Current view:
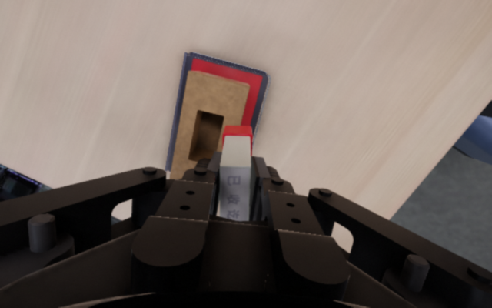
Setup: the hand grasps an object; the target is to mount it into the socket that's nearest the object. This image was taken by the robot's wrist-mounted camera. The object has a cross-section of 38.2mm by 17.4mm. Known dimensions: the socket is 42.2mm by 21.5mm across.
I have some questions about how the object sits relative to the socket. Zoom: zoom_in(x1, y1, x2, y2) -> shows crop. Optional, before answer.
zoom_in(140, 20, 330, 210)
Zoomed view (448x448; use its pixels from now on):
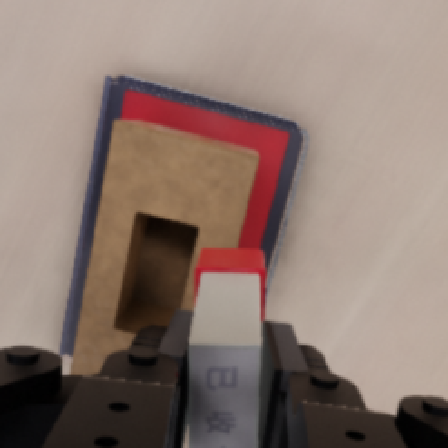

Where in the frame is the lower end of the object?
(230,313)

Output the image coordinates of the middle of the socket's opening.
(155,279)

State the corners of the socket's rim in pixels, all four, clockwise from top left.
(135,211), (199,226), (173,342), (113,328)

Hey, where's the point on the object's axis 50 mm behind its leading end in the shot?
(225,389)

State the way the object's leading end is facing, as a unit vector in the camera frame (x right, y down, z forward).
[-0.01, -0.33, 0.95]

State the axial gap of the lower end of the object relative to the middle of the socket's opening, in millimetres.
34.8 mm

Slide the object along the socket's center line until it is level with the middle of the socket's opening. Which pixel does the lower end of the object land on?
(232,282)

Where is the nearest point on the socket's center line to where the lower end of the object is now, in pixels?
(139,308)

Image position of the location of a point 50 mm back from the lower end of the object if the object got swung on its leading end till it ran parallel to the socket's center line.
(227,384)

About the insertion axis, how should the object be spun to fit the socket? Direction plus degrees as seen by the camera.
CW 12°

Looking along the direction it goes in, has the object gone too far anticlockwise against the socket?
Yes

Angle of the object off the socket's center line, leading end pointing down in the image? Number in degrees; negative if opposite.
-1

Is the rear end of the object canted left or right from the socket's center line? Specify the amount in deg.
0 degrees

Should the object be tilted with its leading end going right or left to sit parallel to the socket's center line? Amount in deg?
0 degrees

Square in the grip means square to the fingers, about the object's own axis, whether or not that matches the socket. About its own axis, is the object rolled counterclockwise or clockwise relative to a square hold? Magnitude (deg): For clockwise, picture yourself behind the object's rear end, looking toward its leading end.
counterclockwise, 6 degrees

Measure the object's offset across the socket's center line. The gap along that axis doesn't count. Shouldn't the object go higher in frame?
Yes
